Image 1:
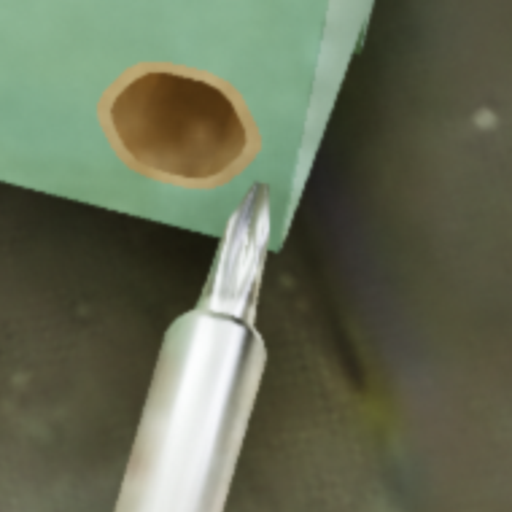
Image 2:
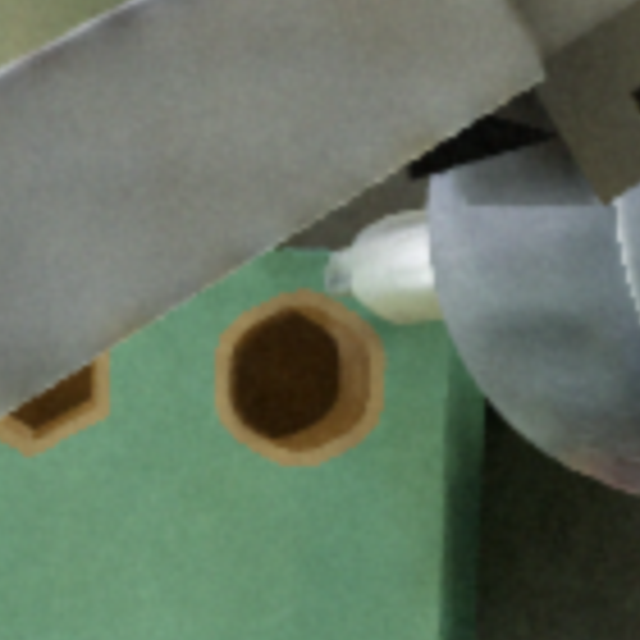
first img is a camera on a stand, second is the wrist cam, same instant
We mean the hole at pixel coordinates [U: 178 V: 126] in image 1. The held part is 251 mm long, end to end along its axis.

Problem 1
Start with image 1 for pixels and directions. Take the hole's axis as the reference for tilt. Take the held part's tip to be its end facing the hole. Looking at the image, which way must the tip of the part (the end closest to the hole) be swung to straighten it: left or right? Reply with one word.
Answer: right
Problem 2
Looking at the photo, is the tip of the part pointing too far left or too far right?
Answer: It's pointing too far left.
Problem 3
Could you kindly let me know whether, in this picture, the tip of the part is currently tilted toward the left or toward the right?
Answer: The tip is tilted toward the left.
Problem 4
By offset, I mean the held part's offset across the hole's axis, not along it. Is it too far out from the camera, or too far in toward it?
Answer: Too far out from the camera, 0.8 mm.
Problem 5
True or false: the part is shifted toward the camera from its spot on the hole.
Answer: False
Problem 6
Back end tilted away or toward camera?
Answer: away
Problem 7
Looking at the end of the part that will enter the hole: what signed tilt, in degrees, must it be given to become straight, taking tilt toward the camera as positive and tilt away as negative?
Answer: -13°
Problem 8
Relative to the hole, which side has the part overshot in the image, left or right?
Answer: Right
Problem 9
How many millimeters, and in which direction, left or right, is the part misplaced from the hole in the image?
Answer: 9.9 mm, right
